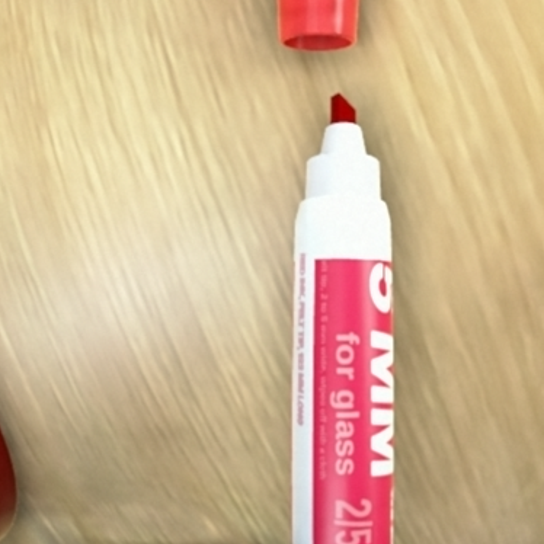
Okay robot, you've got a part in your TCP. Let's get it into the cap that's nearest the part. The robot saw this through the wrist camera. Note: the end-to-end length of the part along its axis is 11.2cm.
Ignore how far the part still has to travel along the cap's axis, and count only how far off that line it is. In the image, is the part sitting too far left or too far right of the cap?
Right
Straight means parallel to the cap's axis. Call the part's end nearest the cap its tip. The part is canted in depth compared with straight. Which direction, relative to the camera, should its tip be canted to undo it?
Toward the camera
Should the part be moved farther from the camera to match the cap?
Yes
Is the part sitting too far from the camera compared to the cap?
No
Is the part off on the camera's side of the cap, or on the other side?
the camera's side
